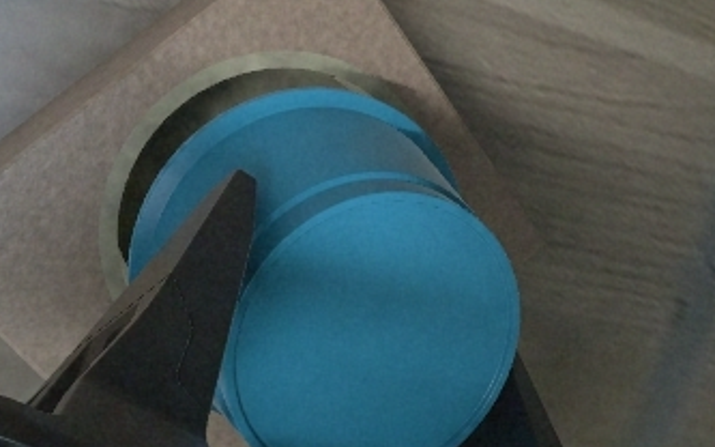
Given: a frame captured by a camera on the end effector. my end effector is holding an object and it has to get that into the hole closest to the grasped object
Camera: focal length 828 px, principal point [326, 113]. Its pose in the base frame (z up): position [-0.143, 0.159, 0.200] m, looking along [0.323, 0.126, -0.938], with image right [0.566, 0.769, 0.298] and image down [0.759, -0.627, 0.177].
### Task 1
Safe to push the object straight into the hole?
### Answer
Yes. It's lined up and straight, so push it straight in.
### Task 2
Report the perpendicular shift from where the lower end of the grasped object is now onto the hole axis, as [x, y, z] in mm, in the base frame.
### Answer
[1.4, 0.2, 0.0]
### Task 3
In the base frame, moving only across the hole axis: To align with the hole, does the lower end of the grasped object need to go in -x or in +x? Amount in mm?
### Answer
1.4 mm +x
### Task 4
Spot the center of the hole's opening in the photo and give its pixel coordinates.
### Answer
[280, 225]
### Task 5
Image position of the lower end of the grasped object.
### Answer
[305, 258]
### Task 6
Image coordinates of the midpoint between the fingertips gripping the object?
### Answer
[359, 269]
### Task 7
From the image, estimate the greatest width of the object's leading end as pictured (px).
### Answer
351
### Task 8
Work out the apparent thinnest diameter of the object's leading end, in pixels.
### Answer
310
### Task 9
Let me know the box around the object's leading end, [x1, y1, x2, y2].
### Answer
[128, 86, 459, 417]
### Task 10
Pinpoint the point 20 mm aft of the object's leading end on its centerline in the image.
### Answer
[336, 294]
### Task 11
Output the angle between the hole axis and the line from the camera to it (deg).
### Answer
23
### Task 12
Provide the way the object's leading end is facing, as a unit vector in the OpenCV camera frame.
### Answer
[-0.33, -0.19, 0.92]
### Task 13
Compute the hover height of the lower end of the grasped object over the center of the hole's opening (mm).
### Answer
26.3
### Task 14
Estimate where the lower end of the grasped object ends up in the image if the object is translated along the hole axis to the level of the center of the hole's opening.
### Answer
[276, 221]
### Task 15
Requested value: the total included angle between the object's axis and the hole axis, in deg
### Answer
2
